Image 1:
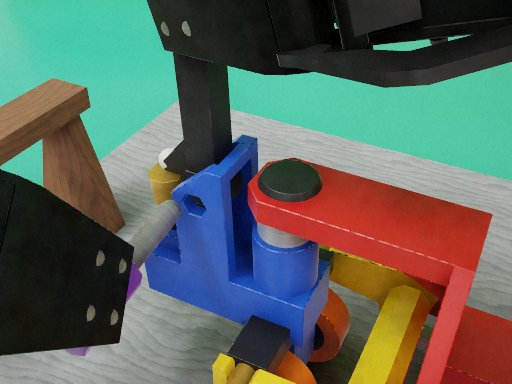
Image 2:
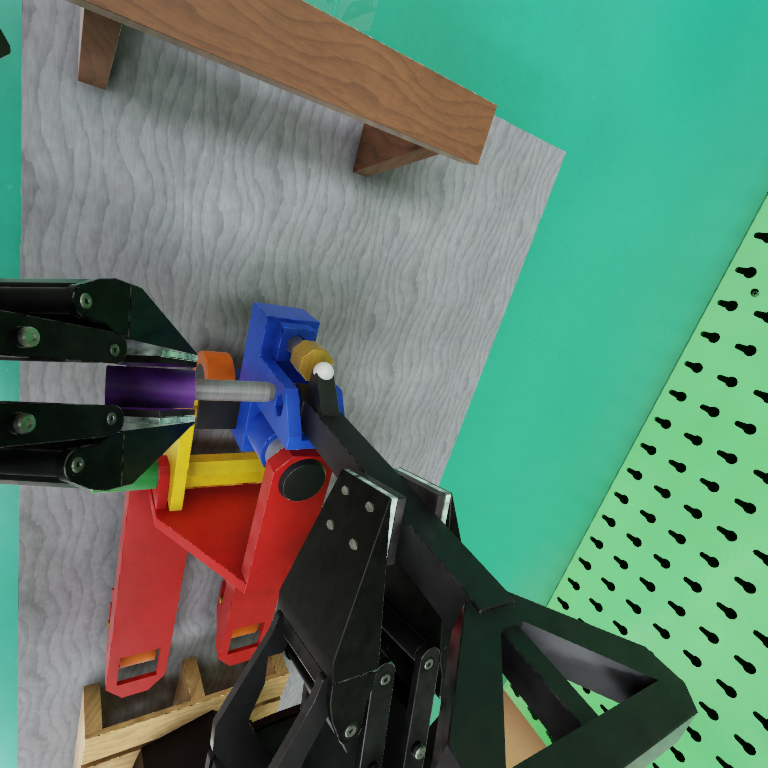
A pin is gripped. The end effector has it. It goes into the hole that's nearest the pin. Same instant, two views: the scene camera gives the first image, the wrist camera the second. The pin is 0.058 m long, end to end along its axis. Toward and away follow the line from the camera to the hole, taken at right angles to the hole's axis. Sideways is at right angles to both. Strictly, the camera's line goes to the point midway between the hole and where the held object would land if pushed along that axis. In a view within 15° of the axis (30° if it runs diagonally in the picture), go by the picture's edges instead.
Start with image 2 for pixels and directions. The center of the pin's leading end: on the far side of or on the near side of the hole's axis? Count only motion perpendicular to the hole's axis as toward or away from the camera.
near side

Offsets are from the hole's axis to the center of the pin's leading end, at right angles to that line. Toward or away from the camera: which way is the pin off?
Toward the camera

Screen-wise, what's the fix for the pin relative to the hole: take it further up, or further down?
Take it further down on the screen.

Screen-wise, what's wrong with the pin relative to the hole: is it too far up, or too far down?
It's too far up on the screen.

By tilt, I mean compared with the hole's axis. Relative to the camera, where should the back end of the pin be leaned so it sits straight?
Toward the camera

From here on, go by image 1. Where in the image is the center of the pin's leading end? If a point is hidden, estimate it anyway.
(173, 206)

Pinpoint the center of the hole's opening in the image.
(193, 205)

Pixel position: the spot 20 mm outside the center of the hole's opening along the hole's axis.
(160, 241)

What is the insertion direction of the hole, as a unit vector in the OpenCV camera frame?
[0.46, -0.55, 0.69]

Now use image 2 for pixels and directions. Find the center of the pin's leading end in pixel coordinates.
(273, 392)

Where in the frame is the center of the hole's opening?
(278, 404)

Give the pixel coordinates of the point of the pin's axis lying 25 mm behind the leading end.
(207, 389)

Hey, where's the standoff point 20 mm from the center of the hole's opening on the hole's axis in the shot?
(229, 403)

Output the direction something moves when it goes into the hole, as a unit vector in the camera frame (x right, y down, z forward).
[0.83, 0.05, 0.55]

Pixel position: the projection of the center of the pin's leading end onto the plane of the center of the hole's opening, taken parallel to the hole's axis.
(281, 392)

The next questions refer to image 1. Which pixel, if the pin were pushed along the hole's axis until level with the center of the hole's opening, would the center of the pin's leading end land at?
(179, 200)

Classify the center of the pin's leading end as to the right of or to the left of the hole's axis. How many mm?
5 mm left

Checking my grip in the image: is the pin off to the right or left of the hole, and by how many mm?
Left, 5 mm
